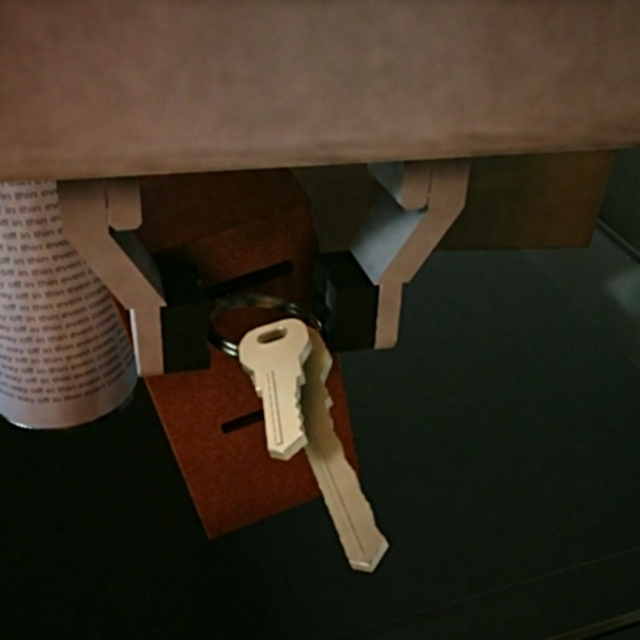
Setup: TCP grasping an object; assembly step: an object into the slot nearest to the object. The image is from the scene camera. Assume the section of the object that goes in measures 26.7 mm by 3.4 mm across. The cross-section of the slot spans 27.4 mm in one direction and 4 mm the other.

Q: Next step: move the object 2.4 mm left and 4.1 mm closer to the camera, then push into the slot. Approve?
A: Not yet. Swing the object's back end 5° right and 8° farther from the camera, pivoting on its leading end. Twist it 22° counterclockwise, as seen from its back end. Then make that move, and push it straight in.
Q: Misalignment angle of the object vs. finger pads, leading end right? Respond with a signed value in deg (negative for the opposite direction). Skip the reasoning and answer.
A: 3
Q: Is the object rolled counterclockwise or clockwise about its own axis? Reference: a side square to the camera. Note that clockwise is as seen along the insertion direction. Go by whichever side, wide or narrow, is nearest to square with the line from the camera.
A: clockwise
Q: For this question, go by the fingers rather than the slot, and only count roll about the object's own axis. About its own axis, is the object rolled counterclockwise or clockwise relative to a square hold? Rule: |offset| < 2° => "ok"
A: clockwise
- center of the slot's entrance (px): (237, 284)
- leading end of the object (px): (255, 298)
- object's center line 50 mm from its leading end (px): (300, 434)
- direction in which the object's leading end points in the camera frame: [-0.22, -0.51, 0.83]
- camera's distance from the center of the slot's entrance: 18.6 cm
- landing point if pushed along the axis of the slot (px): (252, 292)
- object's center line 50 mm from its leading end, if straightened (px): (333, 450)
